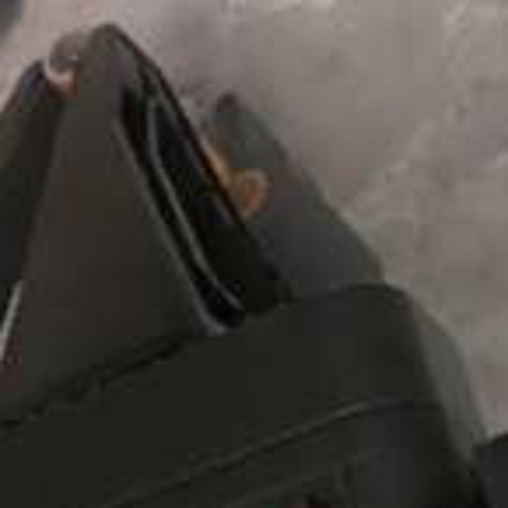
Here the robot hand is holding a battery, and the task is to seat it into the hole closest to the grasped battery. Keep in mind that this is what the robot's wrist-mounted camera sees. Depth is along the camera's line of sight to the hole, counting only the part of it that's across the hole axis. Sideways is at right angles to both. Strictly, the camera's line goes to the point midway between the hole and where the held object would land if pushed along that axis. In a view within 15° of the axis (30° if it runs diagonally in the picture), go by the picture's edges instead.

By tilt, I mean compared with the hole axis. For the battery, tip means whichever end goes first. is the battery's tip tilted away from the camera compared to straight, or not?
yes
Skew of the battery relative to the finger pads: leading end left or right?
left
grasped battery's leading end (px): (205, 183)
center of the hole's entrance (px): (236, 198)
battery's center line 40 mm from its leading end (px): (82, 63)
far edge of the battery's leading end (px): (190, 168)
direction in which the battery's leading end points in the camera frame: [0.43, 0.46, 0.78]
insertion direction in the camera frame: [0.59, 0.61, 0.54]
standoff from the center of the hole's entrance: 7.0 mm
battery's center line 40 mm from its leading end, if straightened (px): (52, 33)
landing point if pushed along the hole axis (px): (228, 206)
